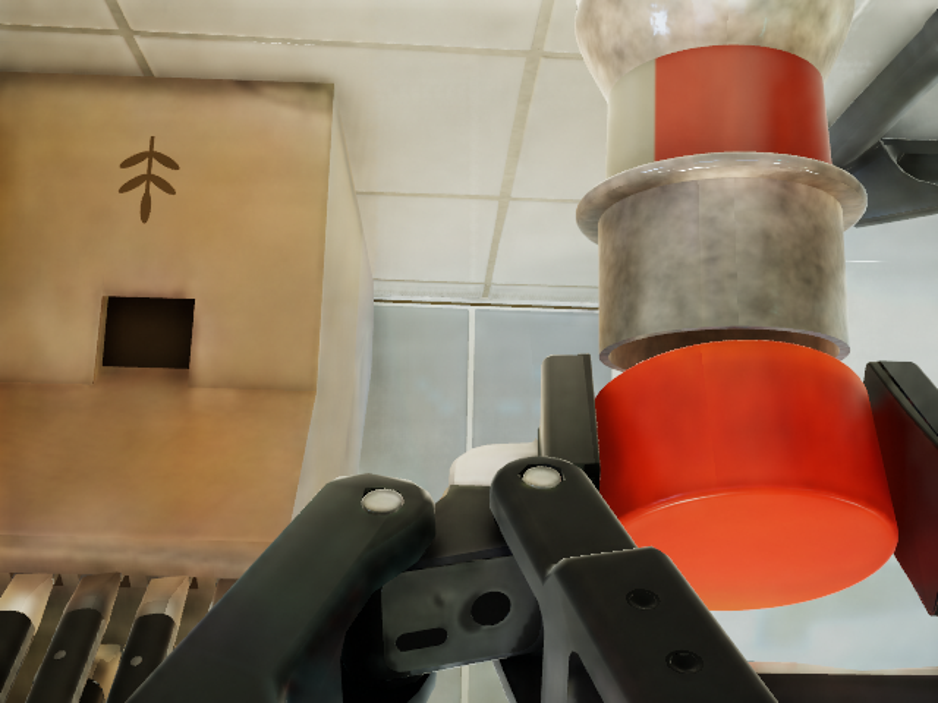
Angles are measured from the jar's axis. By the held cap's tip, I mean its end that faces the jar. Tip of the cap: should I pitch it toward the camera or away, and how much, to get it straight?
Toward, 21.0°

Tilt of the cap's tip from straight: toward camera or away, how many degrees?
Away, 21.0°

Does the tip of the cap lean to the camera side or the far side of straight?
It leans to the far side, by 21.0°.

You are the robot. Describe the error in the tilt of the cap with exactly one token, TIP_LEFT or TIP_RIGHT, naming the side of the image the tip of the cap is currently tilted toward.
TIP_LEFT

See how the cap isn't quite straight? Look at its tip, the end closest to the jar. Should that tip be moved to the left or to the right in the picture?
Right

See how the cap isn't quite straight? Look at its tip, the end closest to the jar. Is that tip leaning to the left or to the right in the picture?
Left

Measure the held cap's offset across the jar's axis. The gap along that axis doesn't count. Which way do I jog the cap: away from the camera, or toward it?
toward
